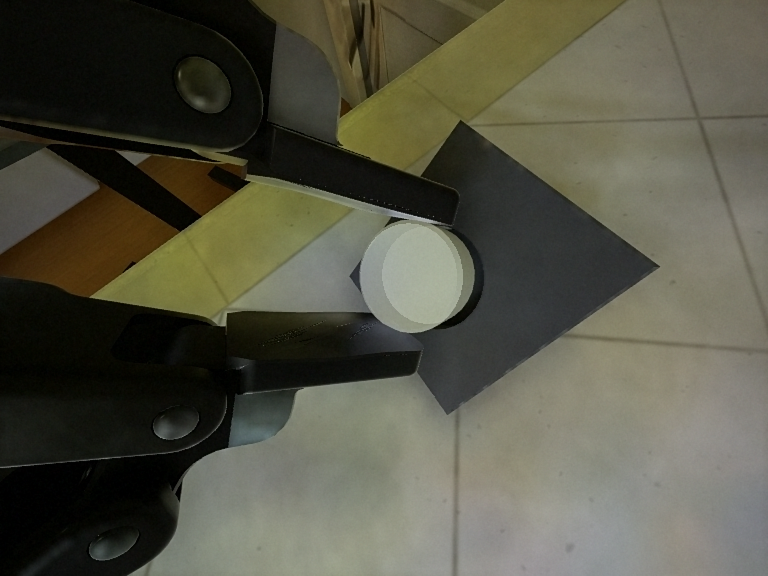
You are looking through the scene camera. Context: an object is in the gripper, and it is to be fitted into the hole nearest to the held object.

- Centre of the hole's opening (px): (432, 278)
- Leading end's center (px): (424, 275)
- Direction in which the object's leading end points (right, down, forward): [0.49, -0.07, 0.87]
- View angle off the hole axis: 28°
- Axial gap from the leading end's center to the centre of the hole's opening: 5.0 mm
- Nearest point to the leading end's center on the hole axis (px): (423, 278)
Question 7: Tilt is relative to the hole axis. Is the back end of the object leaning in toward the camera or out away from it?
toward
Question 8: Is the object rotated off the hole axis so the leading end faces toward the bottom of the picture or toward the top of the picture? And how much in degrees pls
Up, 2°
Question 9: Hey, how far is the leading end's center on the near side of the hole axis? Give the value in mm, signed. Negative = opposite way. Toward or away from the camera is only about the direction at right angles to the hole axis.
+0.3
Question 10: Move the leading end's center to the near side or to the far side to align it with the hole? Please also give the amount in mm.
Far side, 0.3 mm
